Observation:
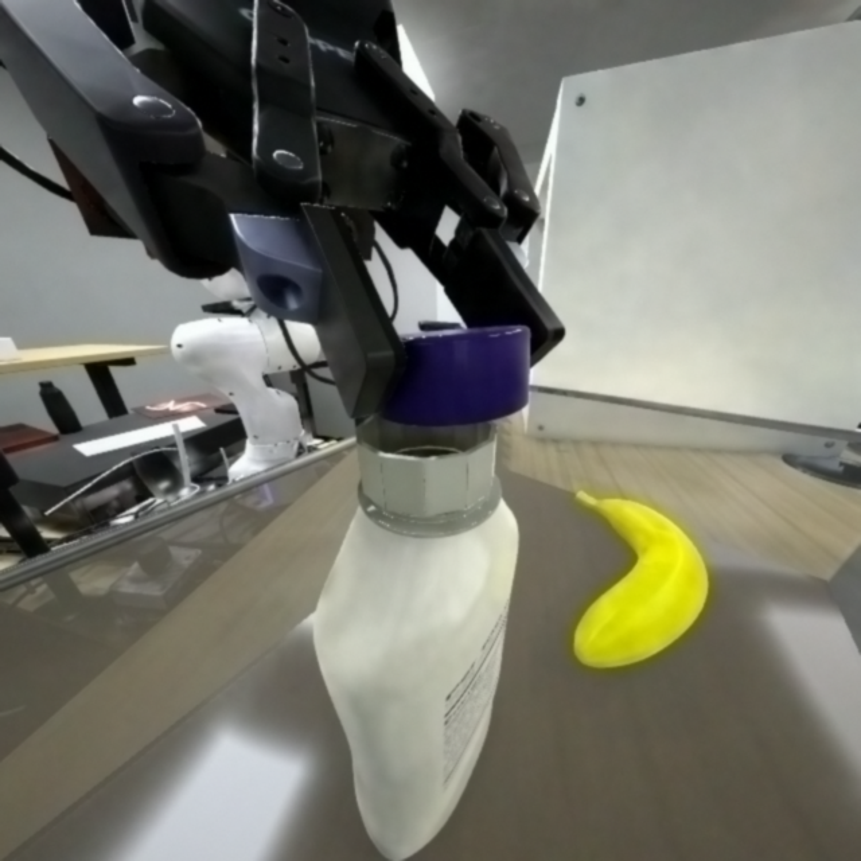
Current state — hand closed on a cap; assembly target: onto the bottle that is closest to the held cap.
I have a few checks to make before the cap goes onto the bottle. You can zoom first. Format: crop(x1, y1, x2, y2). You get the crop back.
crop(290, 250, 620, 580)
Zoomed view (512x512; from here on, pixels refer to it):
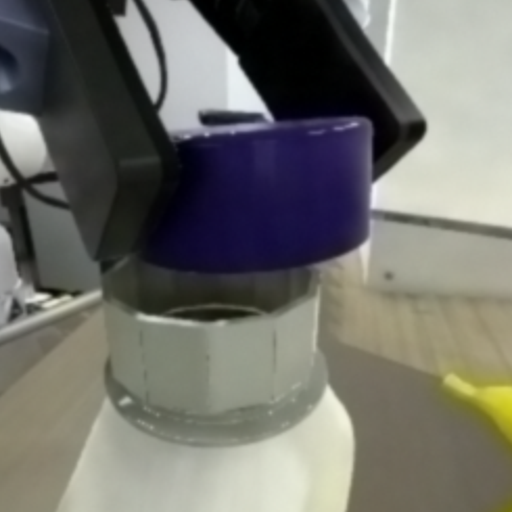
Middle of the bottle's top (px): (211, 273)
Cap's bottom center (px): (242, 235)
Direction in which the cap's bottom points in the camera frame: [0.08, 0.93, 0.35]
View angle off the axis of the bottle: 68 degrees

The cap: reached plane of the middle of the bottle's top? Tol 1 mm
No
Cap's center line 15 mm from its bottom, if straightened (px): (242, 144)
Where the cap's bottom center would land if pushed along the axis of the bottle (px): (243, 261)

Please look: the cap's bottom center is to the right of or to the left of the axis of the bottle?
Right

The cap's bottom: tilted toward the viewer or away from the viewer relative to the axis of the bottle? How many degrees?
Toward, 2 degrees

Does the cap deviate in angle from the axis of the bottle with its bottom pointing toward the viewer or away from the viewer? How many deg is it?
Toward, 2 degrees

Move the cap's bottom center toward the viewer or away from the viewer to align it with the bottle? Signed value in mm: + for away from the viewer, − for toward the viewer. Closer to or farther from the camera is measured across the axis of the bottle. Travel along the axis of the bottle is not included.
-5.3

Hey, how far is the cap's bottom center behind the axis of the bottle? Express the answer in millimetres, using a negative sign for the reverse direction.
5.3
